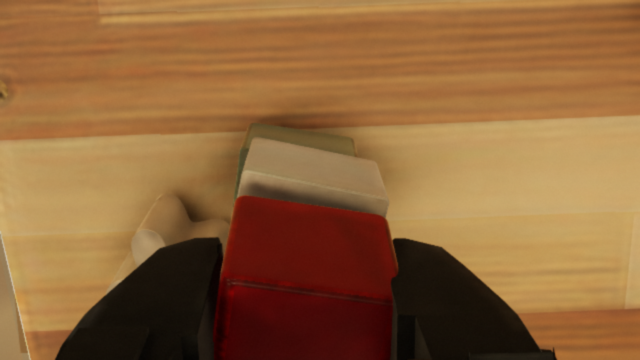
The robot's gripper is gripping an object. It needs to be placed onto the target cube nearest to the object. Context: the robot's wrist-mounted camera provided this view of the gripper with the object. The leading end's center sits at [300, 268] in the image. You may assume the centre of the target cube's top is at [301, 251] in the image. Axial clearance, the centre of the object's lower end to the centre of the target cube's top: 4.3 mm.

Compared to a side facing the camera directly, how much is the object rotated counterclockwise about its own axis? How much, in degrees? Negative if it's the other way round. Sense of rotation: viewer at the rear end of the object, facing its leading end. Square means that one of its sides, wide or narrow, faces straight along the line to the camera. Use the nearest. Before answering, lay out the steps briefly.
Across its leading end, its midline runs from [228, 259] to [372, 278]
Square to the camera, that would run from [227, 267] to [373, 270]
So it's rolled about 8° clockwise
=> -8
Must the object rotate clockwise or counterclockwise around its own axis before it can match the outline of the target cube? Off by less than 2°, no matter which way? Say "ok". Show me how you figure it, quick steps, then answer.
Across its leading end, its midline runs from [228, 259] to [372, 278]
Matched to the target cube, that would run from [228, 256] to [371, 281]
So it's rolled about 3° counterclockwise
=> clockwise
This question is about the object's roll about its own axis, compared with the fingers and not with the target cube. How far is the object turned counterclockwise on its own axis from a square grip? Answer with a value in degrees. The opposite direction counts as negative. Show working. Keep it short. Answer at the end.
Across its leading end, its midline runs from [228, 259] to [372, 278]
Square in the fingers, that would run from [228, 270] to [373, 267]
So it's rolled about 10° clockwise
=> -10
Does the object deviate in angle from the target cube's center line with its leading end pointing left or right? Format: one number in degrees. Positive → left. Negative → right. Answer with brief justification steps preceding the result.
Leading end at [300, 268]
20 mm back along its center line: [299, 331]
If it were straight, that would be at [299, 318]
The difference has a component of 0.8 px right
At about 5.78 px/mm, that's 0.8 / 5.78 = 0.1 mm
Its rear end leans asin(0.1 / 20) = 0° that way
=> 0
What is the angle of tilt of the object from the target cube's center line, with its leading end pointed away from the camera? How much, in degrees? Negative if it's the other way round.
-8
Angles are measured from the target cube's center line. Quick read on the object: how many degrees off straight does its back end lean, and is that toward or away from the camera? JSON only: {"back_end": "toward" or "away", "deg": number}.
{"back_end": "away", "deg": 8}
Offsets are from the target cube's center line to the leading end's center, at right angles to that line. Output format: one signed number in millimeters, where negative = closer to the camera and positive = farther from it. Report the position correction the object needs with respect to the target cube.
-1.9
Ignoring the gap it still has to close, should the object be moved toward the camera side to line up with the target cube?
Yes
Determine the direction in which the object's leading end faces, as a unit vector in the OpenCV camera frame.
[-0.01, -0.43, 0.90]
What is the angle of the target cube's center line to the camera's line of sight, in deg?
24°
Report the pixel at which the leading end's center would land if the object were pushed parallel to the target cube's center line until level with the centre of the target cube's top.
[301, 259]
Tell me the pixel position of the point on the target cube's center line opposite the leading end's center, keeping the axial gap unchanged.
[301, 260]
